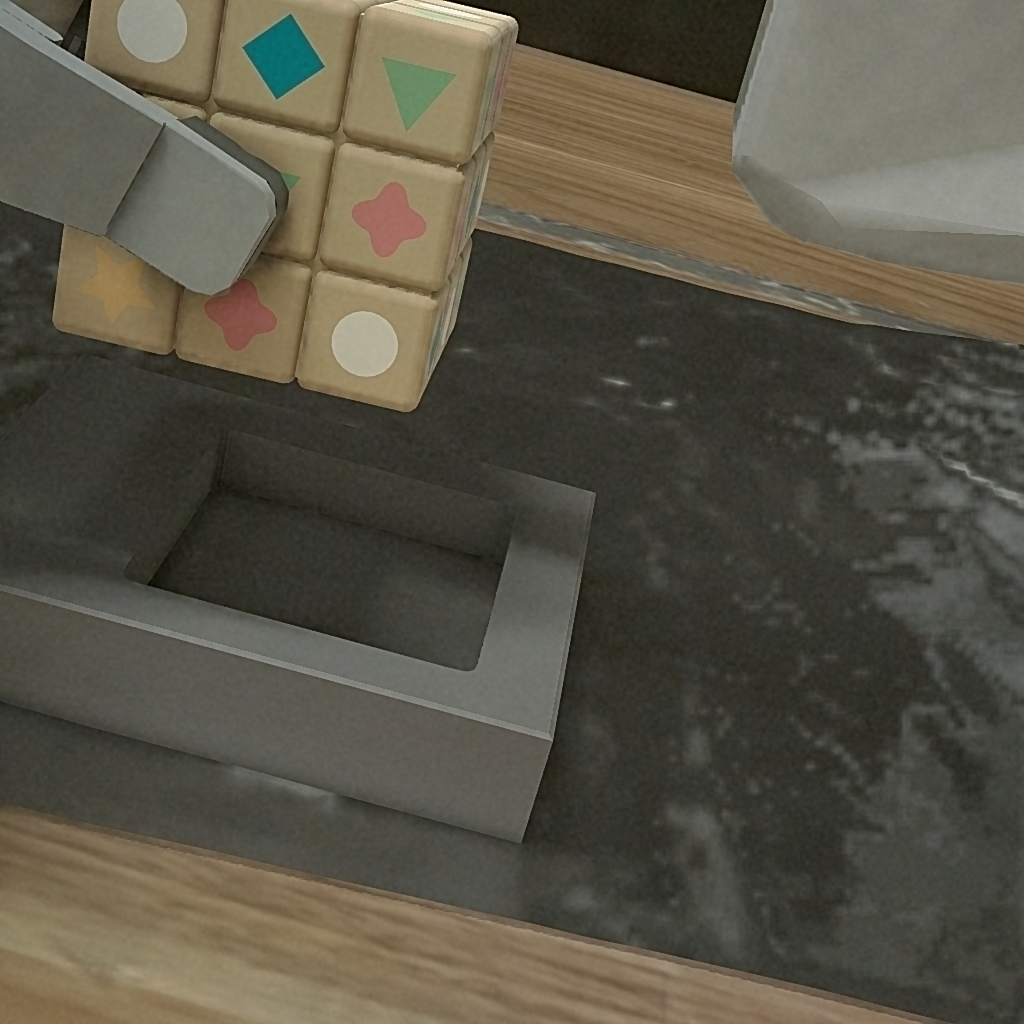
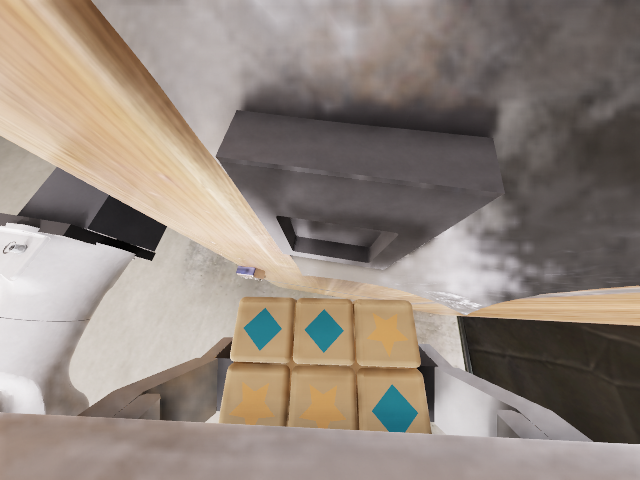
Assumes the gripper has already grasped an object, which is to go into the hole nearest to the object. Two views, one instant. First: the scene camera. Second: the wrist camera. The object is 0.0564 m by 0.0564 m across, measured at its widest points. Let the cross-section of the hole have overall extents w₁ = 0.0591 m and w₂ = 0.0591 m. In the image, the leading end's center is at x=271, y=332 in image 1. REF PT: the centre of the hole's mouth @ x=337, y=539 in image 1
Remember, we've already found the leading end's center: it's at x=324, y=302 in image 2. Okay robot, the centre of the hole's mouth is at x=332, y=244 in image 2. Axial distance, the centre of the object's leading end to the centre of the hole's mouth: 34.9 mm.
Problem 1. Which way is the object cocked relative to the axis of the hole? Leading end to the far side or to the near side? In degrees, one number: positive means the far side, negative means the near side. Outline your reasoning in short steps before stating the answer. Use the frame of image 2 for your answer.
If it were straight, the object would be seen about 88° from end-on
It's seen about 87° from end-on
Its tail end leans 88 - 87 = 1° to the near side, so its leading end points to the far side
Final answer: 1

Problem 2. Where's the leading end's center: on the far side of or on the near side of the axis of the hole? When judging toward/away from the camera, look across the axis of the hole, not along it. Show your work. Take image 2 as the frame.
Image 2: leading end at x=324, y=302, hole at x=332, y=244
Image 1: leading end at x=271, y=332, hole at x=337, y=539
Let g be the gap along the axis, d the offset away from image 2's camera, and s the offset to the right in image 2
s ≈ 0.4 mm
In image 2 it looks 27.1 mm out along the axis: 0.94 g + 0.33 d = 27.1
In image 1 it looks -17.8 mm across the axis (right is positive): 0.99 d + 0.11 s = -17.8
Solving: g = 35.2 mm, d = -18.0 mm
Final answer: near side

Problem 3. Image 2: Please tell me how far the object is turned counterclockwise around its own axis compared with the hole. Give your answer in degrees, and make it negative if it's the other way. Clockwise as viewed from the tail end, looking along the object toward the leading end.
1

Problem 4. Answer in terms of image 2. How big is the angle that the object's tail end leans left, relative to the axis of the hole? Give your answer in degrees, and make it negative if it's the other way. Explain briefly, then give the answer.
Leading end at x=324, y=302
30 mm back along its center line: x=323, y=381
If it were straight, that would be at x=313, y=379
The difference has a component of 10.4 px right
At about 2.49 px/mm, that's 10.4 / 2.49 = 4.2 mm
Its tail end leans asin(4.2 / 30) = 8° that way, so its leading end points left
Final answer: -8
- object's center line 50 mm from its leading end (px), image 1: x=324, y=25
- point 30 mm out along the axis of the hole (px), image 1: x=369, y=388
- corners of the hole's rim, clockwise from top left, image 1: x=223, y=427, x=519, y=507, x=474, y=674, x=117, y=577
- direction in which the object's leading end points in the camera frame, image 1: [-0.22, 0.91, 0.34]
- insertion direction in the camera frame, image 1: [-0.23, 0.85, 0.47]
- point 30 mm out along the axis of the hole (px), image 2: x=325, y=294
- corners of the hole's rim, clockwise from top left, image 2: x=274, y=215, x=400, y=233, x=369, y=263, x=292, y=251
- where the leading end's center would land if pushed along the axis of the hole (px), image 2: x=334, y=233
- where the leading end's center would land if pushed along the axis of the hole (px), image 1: x=239, y=511

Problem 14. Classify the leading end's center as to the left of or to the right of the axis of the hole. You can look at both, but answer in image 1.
left

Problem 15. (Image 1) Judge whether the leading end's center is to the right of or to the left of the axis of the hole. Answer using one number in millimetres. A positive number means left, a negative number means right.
17.7
